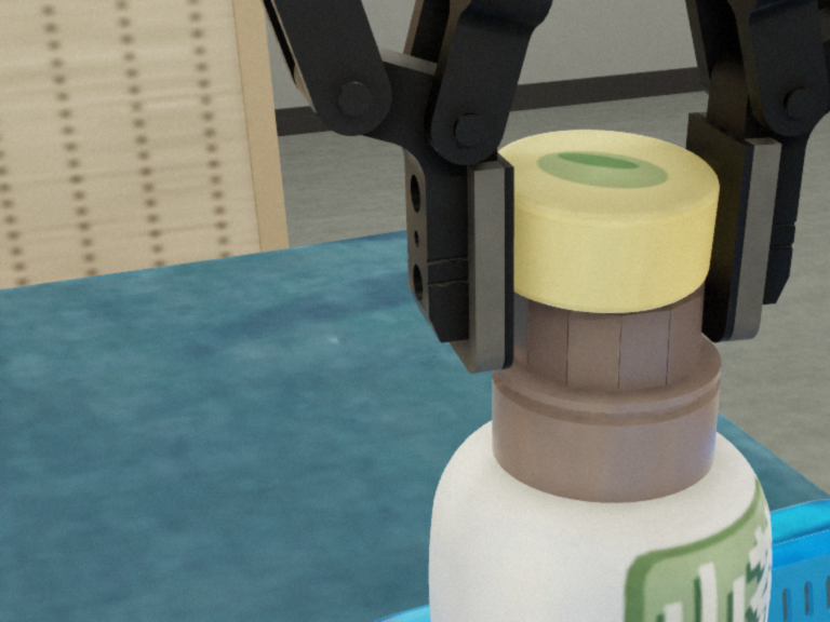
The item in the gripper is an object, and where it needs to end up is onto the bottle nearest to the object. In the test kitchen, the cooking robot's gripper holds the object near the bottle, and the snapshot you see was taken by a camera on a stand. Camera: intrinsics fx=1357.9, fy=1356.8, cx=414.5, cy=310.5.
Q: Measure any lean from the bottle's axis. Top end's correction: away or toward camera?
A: away
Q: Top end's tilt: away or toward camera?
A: toward
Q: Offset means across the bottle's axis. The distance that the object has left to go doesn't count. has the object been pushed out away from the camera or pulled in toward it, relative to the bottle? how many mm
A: pulled in toward the camera, 1.3 mm
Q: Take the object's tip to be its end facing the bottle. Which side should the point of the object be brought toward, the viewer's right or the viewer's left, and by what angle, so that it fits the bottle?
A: The viewer's right, 2.7°
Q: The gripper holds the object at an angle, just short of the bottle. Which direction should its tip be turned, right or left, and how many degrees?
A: Right, 2.7 degrees
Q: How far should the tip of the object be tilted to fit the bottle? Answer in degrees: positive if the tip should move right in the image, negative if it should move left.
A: +2.7°
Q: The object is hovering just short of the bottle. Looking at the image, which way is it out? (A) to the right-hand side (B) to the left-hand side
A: B
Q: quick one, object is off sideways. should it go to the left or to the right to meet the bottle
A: to the right
